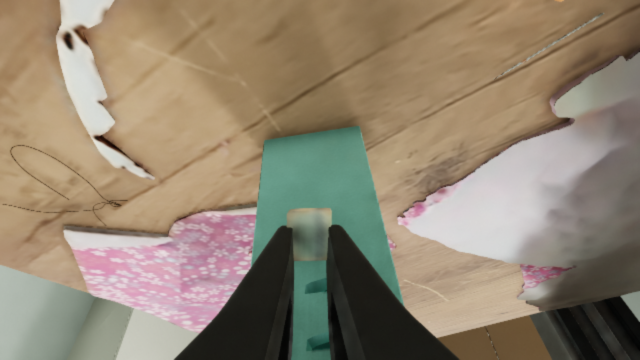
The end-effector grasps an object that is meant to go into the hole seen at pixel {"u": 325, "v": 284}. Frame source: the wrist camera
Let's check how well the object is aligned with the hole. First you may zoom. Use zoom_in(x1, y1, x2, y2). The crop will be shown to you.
zoom_in(240, 130, 470, 360)
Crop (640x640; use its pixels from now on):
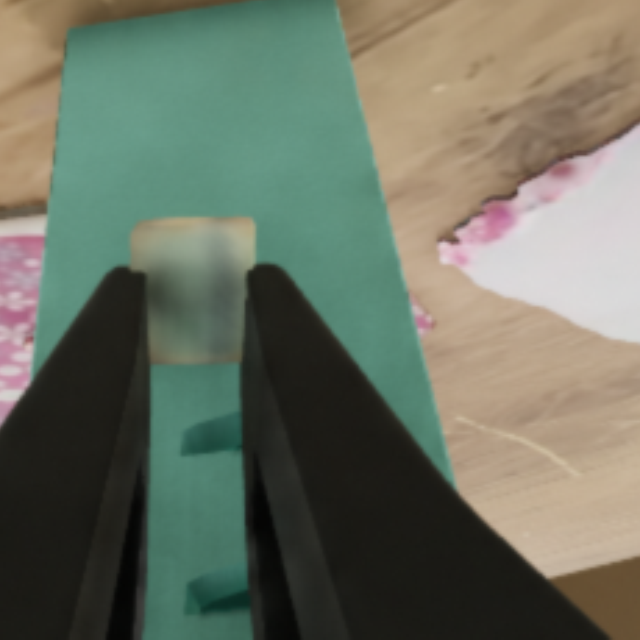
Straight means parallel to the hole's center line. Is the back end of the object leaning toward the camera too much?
No
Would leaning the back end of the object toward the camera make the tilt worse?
No
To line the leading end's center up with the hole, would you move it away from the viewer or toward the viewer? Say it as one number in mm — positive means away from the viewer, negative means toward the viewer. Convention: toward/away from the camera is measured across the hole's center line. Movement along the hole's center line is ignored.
10
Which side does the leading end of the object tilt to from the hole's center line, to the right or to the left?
left
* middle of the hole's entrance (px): (236, 430)
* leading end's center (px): (192, 359)
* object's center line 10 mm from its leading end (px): (192, 275)
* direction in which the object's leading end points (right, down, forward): [-0.02, 0.84, 0.55]
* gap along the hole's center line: 35 mm
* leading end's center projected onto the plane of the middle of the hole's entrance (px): (242, 508)
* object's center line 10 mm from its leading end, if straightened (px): (171, 297)
